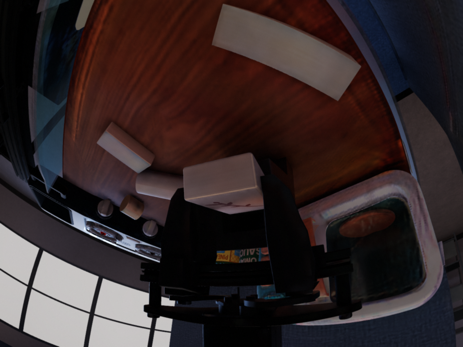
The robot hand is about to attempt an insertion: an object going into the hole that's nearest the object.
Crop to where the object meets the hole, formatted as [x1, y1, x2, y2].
[150, 90, 360, 300]
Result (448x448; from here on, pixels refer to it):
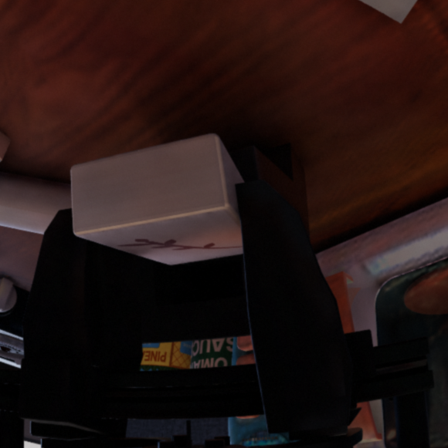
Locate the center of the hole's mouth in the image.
(195, 276)
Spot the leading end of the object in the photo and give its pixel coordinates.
(212, 235)
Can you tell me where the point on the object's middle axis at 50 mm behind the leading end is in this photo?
(159, 197)
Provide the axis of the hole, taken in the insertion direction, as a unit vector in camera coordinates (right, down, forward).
[0.51, 0.26, 0.82]
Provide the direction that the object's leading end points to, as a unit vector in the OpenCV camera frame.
[0.30, 0.27, 0.91]
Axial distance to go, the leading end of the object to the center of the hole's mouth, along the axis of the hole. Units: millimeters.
6.7 mm
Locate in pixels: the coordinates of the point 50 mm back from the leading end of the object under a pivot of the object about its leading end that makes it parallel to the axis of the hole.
(110, 200)
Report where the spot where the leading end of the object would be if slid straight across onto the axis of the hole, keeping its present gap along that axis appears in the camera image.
(185, 275)
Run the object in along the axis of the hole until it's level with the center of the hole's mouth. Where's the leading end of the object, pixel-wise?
(222, 238)
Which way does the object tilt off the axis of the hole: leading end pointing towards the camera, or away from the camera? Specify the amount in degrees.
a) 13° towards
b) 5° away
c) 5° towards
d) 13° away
d
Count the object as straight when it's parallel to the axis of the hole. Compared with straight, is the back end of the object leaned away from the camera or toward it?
Toward the camera
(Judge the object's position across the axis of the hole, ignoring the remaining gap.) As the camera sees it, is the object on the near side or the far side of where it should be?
the near side
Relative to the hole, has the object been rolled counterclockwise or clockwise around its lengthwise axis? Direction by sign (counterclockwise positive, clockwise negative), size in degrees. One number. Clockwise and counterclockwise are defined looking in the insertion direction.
1
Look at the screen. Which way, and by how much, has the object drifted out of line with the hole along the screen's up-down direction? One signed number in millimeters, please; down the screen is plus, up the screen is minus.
-13.8 mm
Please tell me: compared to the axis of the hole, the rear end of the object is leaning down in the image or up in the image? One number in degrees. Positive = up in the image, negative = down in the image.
3
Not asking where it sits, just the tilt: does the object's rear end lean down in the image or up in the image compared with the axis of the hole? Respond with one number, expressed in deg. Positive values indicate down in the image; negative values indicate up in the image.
-3
